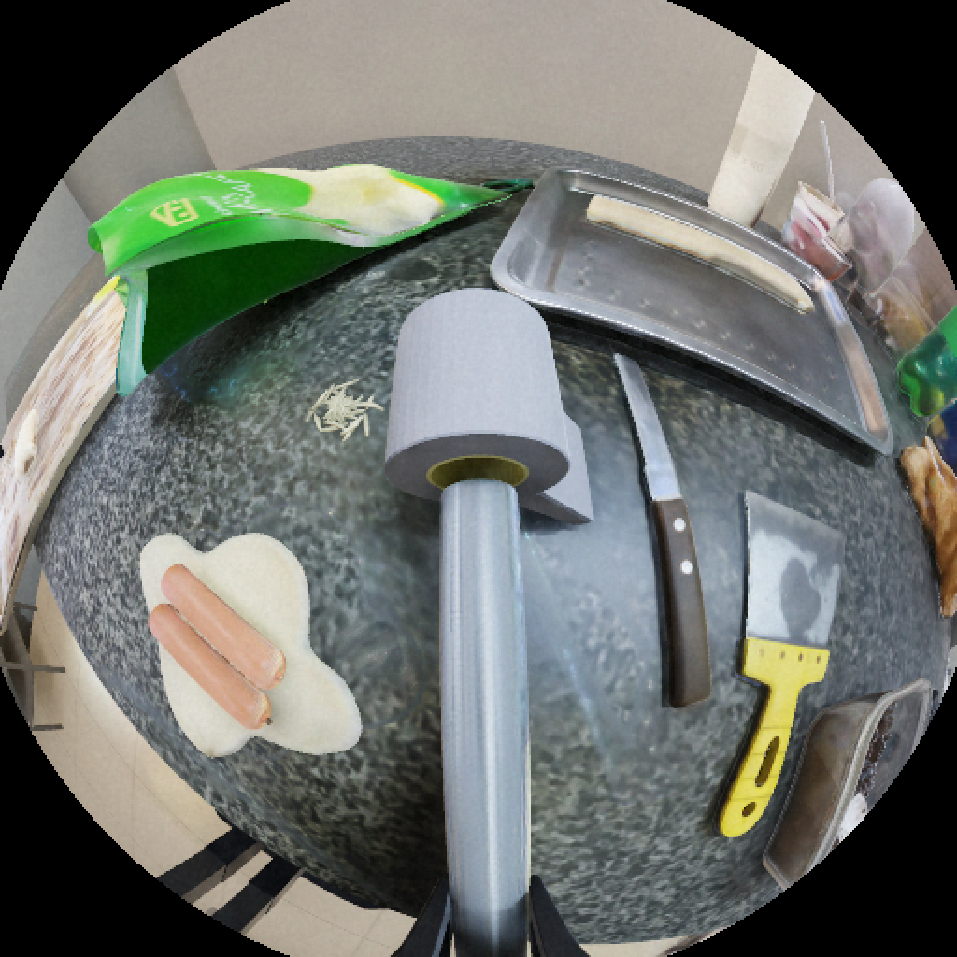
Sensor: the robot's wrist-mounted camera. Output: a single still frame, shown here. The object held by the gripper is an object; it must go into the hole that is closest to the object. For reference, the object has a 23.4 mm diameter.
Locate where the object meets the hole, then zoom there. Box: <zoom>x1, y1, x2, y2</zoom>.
<zoom>300, 350, 710, 760</zoom>
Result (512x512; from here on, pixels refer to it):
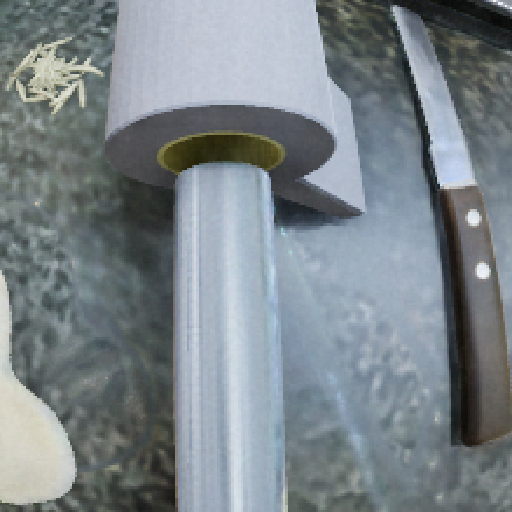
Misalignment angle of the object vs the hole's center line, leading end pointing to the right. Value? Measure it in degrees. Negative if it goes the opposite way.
0
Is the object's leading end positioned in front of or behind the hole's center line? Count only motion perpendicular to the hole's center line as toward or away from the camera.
Behind
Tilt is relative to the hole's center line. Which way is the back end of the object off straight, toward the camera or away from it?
Toward the camera, by 5°.
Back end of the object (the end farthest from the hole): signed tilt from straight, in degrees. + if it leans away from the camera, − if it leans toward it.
-5°
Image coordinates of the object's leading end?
[222, 181]
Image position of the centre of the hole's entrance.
[221, 158]
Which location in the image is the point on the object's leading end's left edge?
[175, 182]
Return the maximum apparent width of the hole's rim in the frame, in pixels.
118
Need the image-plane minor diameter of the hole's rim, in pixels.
43
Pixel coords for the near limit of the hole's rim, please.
[220, 134]
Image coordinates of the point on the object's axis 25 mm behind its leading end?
[225, 282]
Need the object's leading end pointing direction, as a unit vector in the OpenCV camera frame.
[-0.02, -0.90, 0.44]
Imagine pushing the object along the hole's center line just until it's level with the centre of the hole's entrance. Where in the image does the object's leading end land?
[222, 163]
